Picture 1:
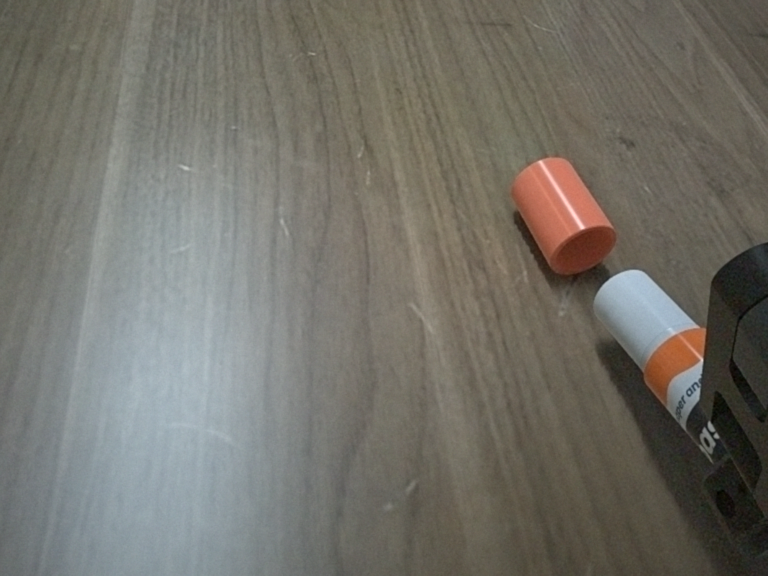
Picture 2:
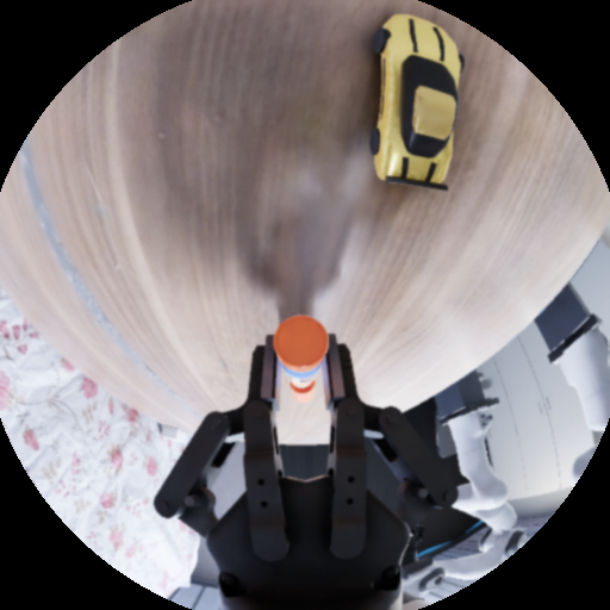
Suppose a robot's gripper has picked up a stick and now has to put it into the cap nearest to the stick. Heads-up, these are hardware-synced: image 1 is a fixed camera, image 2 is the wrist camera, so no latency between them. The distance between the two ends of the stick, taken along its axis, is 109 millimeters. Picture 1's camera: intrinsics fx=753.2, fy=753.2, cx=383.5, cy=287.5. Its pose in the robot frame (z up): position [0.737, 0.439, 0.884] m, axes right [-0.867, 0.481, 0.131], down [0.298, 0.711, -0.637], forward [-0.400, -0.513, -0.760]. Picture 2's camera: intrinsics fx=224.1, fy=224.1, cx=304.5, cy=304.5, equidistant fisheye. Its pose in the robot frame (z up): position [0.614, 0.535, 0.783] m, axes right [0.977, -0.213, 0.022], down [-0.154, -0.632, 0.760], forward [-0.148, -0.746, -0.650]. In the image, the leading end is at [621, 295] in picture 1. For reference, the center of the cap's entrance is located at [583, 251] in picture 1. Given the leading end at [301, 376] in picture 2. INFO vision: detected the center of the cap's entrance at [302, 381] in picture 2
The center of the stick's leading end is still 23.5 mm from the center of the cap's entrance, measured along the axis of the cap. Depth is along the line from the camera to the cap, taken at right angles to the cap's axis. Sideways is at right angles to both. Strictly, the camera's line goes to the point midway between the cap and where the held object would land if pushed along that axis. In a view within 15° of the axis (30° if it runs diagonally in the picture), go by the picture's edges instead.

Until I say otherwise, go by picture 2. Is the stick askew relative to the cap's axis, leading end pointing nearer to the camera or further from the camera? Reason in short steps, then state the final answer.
Leading end at [301, 376]
50 mm back along its center line: [301, 366]
If it were straight, that would be at [299, 349]
The difference has a component of 15.8 px nearer to the camera
At about 1.28 px/mm, that's 15.8 / 1.28 = 12.3 mm
Its rear end leans asin(12.3 / 50) = 14° that way, so its leading end points further from the camera
Answer: further

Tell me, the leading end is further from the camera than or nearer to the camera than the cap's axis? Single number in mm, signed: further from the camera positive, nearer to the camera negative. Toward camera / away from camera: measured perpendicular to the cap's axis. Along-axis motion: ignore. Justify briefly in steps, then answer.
Picture 2: leading end at [301, 376], cap at [302, 381]
Picture 1: leading end at [621, 295], cap at [583, 251]
Let g be the gap along the axis, d the offset away from picture 2's camera, and s the offset to the right in picture 2
s ≈ -0.5 mm
In picture 2 it looks 4.8 mm out along the axis: 0.36 g + 0.93 d = 4.8
In picture 1 it looks 18.6 mm out along the axis: 0.85 g + 0.42 d - 0.3 s = 18.6
Solving: g = 23.7 mm, d = -4.0 mm
Answer: -4.0

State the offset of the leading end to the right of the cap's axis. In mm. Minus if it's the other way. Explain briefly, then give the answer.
Leading end at [301, 376], cap at [302, 381]
Gap along the axis ≈ 23.5 mm
Pushed straight in, it lands at [302, 385]
Its miss has a component of 0.5 px to the left
Scale that way ≈ 1.01 px/mm
Offset = 0.5 / 1.01 = 0.5 mm
Answer: -0.5

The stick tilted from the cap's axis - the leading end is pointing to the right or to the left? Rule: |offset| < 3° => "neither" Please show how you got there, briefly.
Leading end at [301, 376]
50 mm back along its center line: [301, 366]
If it were straight, that would be at [299, 349]
The difference has a component of 0.6 px to the right
At about 1.45 px/mm, that's 0.6 / 1.45 = 0.4 mm
Its rear end leans asin(0.4 / 50) = 0° that way
Answer: neither
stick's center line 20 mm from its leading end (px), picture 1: [656, 334]
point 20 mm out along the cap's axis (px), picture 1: [611, 295]
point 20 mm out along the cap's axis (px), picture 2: [301, 374]
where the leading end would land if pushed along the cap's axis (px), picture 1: [588, 243]
